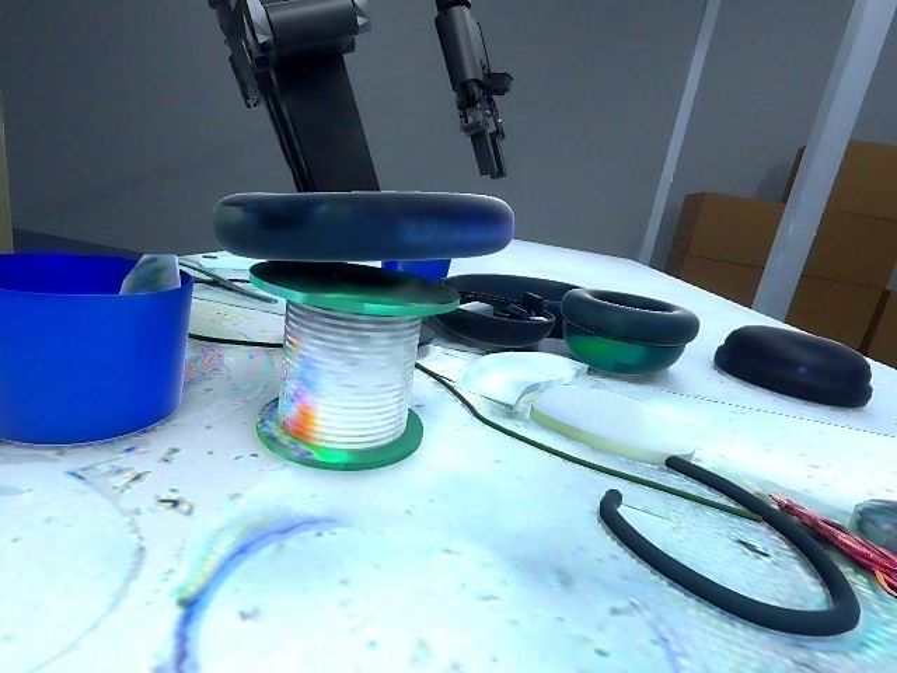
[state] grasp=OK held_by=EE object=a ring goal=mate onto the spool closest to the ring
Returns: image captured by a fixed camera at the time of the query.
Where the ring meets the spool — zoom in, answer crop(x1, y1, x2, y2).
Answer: crop(80, 90, 550, 560)
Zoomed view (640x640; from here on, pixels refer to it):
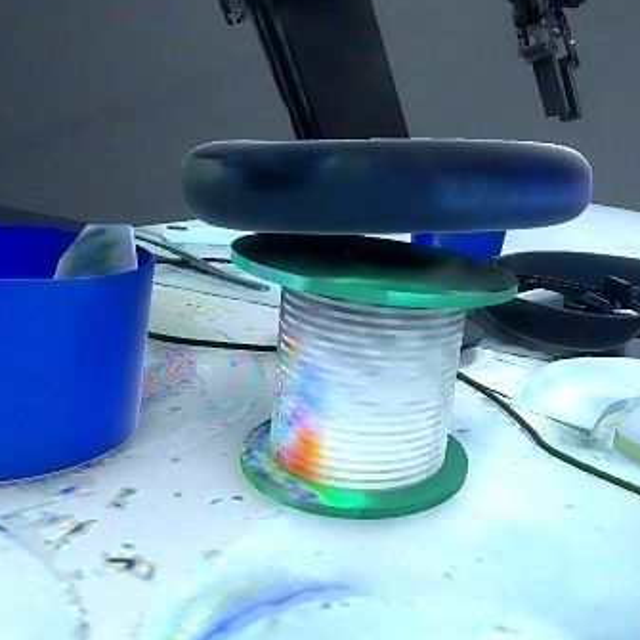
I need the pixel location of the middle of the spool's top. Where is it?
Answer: (381, 258)
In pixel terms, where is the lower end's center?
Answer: (396, 224)
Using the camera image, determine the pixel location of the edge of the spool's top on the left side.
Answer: (233, 239)
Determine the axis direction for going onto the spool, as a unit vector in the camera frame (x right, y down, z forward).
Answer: [-0.16, 0.95, 0.26]
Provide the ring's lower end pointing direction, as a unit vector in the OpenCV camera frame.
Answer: [0.00, 0.97, 0.23]
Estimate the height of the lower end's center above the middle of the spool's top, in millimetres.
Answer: 9.5
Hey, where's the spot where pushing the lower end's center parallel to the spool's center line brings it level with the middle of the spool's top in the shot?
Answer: (392, 260)
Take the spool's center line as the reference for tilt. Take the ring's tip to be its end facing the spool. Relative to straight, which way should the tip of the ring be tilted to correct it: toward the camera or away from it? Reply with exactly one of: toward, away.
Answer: away
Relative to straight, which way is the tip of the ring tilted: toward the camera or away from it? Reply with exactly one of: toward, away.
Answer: toward
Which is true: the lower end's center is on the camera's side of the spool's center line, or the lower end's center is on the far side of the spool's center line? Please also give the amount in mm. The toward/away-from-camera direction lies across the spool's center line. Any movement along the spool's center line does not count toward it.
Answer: Unclear from this view: somewhere between 2.0 mm to the camera's side and 10.0 mm to the far side. A closer look or another angle would help.
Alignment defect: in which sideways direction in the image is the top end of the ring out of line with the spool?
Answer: Left
